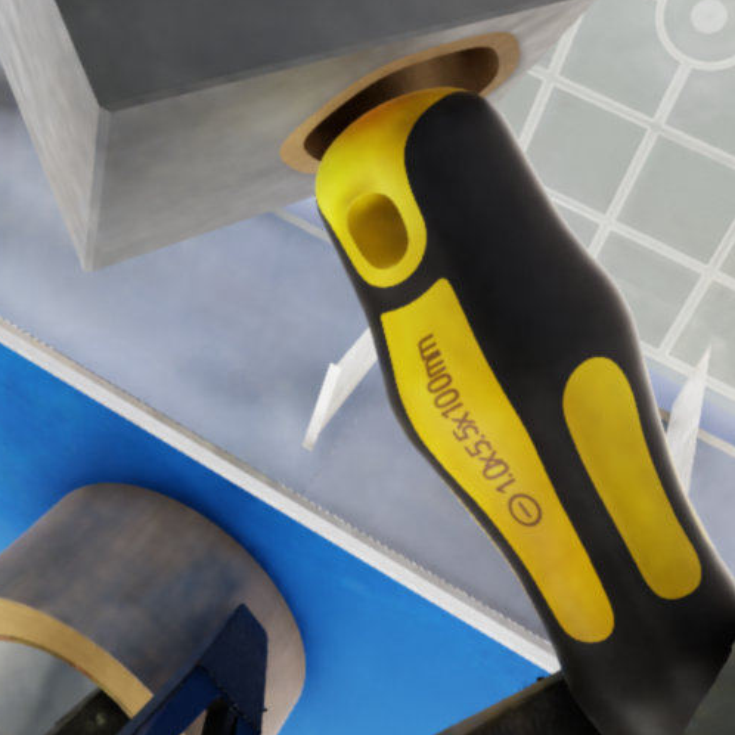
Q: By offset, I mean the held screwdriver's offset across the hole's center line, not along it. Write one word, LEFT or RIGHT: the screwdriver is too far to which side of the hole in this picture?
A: LEFT

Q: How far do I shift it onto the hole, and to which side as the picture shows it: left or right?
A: 2.2 mm to the right

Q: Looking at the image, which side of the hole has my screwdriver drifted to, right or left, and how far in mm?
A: Left, 2.2 mm

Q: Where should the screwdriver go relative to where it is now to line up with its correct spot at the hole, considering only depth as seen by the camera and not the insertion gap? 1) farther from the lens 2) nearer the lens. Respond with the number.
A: 1

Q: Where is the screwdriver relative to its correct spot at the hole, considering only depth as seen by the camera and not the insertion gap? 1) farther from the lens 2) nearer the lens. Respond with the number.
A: 2

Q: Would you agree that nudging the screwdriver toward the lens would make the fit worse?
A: Yes
